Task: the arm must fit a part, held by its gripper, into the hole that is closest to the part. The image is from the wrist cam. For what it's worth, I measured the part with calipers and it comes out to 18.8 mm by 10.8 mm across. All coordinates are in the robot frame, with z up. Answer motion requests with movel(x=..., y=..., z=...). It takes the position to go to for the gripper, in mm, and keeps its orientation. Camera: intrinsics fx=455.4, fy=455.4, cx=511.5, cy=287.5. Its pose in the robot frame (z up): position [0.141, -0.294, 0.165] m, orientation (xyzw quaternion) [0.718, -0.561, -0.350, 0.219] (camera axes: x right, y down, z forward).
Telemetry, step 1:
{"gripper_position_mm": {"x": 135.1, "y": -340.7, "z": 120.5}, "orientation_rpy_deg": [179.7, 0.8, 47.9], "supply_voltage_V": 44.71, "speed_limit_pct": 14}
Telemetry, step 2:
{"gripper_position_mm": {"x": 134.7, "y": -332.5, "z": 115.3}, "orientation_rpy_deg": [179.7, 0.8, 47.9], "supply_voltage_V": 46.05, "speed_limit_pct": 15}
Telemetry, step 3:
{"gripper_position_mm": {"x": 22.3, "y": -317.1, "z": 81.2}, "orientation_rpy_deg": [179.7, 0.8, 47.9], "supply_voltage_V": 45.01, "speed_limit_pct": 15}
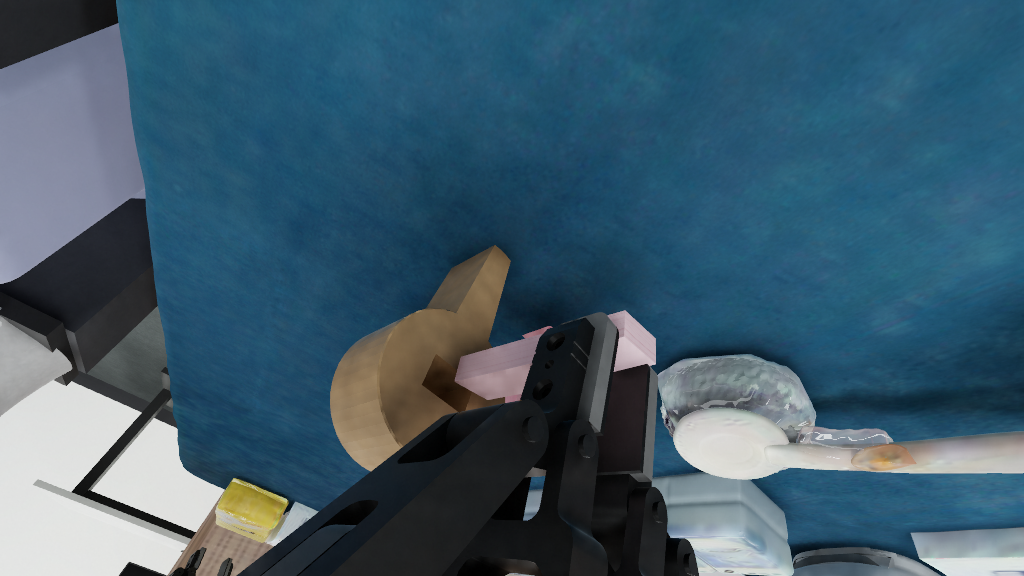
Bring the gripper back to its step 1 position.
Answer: movel(x=135.1, y=-340.7, z=120.5)
